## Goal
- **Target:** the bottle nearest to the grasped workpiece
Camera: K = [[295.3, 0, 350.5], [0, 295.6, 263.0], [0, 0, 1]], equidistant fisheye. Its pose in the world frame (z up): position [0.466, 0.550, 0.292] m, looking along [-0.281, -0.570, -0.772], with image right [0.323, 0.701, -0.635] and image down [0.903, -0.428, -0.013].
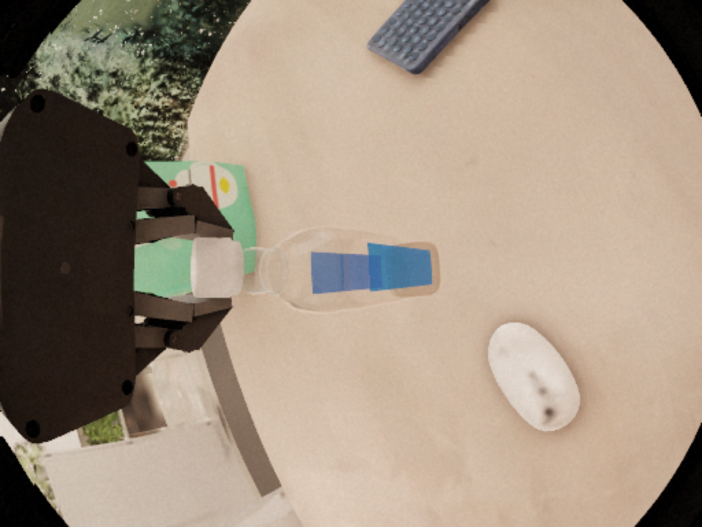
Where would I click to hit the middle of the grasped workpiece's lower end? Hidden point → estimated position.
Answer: [237, 267]
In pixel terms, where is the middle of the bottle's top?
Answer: [250, 270]
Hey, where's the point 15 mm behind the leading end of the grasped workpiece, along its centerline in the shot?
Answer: [210, 267]
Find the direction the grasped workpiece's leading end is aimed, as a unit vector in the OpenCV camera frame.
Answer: [0.81, 0.02, 0.59]
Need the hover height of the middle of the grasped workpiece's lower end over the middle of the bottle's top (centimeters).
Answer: 0.9
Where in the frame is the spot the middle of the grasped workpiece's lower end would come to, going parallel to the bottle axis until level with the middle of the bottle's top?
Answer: [250, 267]
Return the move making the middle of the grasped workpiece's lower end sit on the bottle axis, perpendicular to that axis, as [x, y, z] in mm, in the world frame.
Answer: [1.3, -0.9, 0.0]
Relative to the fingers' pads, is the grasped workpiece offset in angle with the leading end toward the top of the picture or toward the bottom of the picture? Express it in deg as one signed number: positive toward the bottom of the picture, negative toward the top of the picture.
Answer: -1
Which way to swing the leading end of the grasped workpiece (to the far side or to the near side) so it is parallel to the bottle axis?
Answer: far side
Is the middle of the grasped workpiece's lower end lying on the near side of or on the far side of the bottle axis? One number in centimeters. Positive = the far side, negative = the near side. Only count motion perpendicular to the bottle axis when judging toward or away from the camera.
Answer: 0.0
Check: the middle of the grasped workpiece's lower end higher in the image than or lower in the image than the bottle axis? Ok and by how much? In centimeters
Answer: 0.2 cm higher
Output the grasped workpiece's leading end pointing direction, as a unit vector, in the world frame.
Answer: [0.11, 0.22, -0.97]
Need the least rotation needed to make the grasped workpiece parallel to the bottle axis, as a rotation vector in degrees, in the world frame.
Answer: [-13, 6, 0]
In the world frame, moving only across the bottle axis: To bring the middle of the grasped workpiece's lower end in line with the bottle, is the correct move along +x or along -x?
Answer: +x
